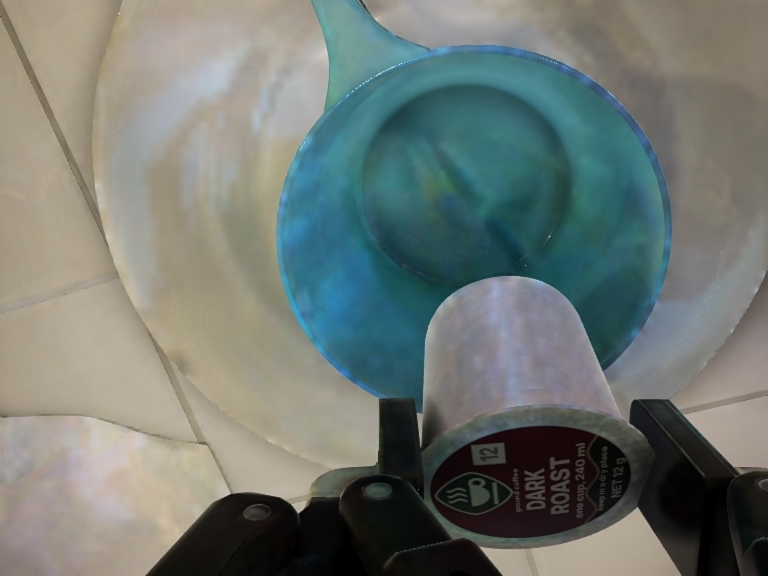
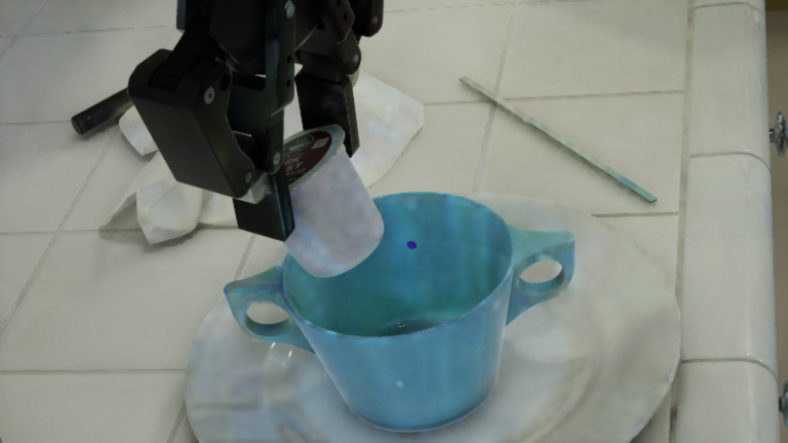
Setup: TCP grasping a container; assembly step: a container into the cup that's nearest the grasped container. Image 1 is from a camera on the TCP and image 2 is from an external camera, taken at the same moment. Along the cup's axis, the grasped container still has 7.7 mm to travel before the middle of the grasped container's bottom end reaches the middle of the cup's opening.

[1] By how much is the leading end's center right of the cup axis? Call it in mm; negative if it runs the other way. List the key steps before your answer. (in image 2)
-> Leading end at (348, 250), cup at (396, 260)
Gap along the axis ≈ 7.7 mm
Pushed straight in, it lands at (351, 265)
Its miss has a component of 45.0 px left
Scale that way ≈ 2.45 px/mm
Offset = 45.0 / 2.45 = 18.4 mm
Final answer: -18.4

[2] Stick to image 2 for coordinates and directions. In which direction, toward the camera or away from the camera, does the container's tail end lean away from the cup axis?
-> away

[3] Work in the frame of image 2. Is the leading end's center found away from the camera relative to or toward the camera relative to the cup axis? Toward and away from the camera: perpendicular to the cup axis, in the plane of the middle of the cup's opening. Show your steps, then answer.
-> Image 2: leading end at (348, 250), cup at (396, 260)
Image 1: leading end at (500, 325), cup at (469, 250)
Let g be the gap along the axis, d the offset away from image 2's camera, and s the offset to the right in image 2
s ≈ -18.3 mm
In image 2 it looks 8.0 mm out along the axis: 0.8 g + 0.59 d + 0.01 s = 8.0
In image 1 it looks 5.4 mm across the axis (right is positive): -0.89 d - 0.46 s = 5.4
Solving: g = 7.7 mm, d = 3.4 mm
Final answer: away

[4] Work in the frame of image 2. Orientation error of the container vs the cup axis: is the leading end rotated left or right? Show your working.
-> Leading end at (348, 250)
30 mm back along its center line: (309, 193)
If it were straight, that would be at (334, 190)
The difference has a component of 25.4 px left
At about 2.53 px/mm, that's 25.4 / 2.53 = 10.0 mm
Its tail end leans asin(10.0 / 30) = 19° that way, so its leading end points right
Final answer: right
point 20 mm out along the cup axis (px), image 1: (473, 278)
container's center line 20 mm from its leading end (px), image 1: (511, 388)
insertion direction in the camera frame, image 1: [0.07, -0.37, 0.93]
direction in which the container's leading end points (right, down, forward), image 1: [-0.01, -0.68, 0.74]
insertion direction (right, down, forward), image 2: [0.16, 0.80, 0.57]
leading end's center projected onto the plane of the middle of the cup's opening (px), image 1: (498, 313)
